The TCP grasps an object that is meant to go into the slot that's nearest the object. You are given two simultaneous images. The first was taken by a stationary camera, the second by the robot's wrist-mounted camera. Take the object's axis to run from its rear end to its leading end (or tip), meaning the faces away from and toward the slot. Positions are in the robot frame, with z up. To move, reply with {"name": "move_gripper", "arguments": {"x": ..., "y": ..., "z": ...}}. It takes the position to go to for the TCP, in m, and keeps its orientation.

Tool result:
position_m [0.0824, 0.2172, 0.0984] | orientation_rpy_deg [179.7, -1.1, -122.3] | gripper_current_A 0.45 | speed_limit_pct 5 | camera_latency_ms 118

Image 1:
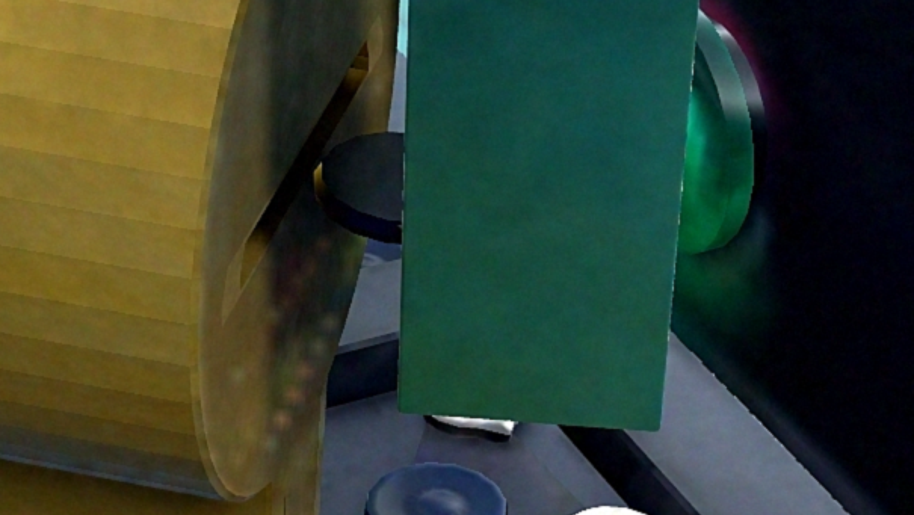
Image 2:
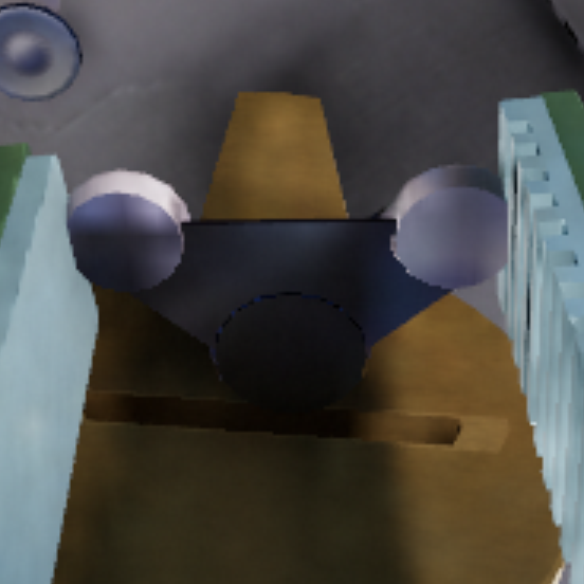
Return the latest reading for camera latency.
118 ms
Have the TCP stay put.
{"name": "move_gripper", "arguments": {"x": 0.0824, "y": 0.2172, "z": 0.0984}}
